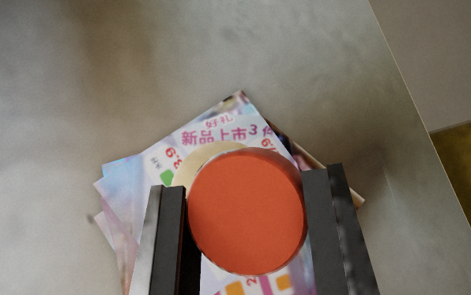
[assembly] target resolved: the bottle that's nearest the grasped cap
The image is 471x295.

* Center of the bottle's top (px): (238, 192)
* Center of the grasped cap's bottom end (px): (254, 200)
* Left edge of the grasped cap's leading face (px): (203, 196)
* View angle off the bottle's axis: 9°
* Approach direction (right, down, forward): [-0.08, 0.23, 0.97]
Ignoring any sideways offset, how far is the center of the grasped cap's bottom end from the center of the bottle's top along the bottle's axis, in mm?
Unclear from nearly end-on: roughly 5 to 20 mm. A side view would settle it.
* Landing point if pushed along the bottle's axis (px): (248, 201)
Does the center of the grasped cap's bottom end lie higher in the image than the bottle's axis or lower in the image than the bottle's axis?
Lower
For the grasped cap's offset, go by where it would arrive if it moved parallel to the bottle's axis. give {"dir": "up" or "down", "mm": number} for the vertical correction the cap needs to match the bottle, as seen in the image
{"dir": "up", "mm": 3.3}
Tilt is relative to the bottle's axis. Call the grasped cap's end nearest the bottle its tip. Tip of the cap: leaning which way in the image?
Right
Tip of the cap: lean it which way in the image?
Left
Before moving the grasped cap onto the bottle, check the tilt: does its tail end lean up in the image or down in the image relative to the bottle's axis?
Down
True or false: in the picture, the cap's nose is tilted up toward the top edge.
True
